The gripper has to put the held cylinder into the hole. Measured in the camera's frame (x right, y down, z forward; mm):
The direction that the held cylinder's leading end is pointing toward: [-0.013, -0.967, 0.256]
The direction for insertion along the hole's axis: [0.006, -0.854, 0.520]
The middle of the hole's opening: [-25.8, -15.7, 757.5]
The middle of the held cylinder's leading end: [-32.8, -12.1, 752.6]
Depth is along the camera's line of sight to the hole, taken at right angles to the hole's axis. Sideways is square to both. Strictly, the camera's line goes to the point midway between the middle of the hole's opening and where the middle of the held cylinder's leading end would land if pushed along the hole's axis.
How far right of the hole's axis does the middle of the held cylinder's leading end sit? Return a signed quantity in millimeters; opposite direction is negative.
-7.0
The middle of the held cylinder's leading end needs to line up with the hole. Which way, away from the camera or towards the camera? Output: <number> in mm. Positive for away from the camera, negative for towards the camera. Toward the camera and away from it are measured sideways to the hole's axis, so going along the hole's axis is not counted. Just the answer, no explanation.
1.8
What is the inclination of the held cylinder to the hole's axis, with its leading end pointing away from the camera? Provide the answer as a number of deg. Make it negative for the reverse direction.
-16.5
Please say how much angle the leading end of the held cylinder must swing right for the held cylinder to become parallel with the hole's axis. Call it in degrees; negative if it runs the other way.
1.9
